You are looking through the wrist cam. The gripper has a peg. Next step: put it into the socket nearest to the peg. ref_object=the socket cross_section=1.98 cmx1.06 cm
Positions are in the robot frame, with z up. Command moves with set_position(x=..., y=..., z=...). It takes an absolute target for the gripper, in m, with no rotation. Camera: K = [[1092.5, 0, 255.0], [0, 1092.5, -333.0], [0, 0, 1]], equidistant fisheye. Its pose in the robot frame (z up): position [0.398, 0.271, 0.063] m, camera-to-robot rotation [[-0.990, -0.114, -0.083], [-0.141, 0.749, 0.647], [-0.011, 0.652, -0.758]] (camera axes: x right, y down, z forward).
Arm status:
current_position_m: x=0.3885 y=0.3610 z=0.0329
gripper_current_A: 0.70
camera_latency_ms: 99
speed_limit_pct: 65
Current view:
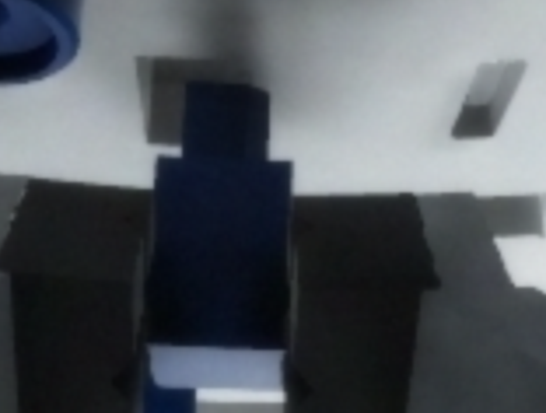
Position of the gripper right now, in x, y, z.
x=0.3885 y=0.3610 z=0.0329
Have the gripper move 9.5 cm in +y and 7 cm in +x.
set_position(x=0.4585, y=0.4560, z=0.0329)
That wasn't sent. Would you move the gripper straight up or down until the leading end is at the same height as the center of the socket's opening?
set_position(x=0.3885, y=0.3610, z=0.0318)
